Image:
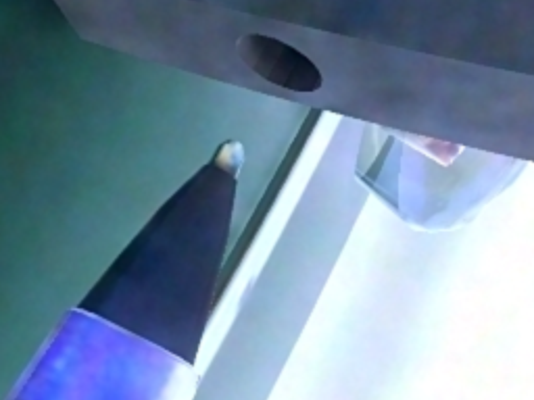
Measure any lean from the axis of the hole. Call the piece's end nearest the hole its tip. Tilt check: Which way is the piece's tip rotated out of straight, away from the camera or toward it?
The tip is rotated 1.7° away from the camera.

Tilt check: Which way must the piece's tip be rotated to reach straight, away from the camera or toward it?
The tip must be rotated 1.7° toward the camera.

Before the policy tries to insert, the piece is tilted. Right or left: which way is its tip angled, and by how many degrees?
Left, 1.7 degrees

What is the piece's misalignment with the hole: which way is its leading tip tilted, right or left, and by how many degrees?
Left, 1.7 degrees

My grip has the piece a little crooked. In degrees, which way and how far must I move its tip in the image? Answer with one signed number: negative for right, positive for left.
-1.7°

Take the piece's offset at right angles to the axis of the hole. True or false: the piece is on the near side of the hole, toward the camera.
False
